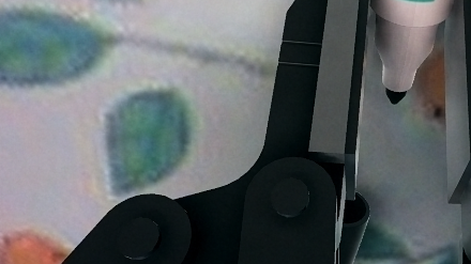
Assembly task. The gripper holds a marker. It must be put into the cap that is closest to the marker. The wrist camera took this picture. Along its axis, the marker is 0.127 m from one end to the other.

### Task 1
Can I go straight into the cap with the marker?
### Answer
Not yet. Swing the marker's back end 7° to the right and 15° further from the camera, pivoting on its leading end. Move the marker 4.6 mm to the left and 2.2 mm further from the camera. Then slide it straight in.
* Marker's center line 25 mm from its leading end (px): (409, 8)
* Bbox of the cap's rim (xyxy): [315, 188, 365, 223]
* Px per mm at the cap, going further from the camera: 2.6
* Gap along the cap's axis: 33.5 mm
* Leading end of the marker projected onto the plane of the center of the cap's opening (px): (357, 216)
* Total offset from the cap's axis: 5.1 mm
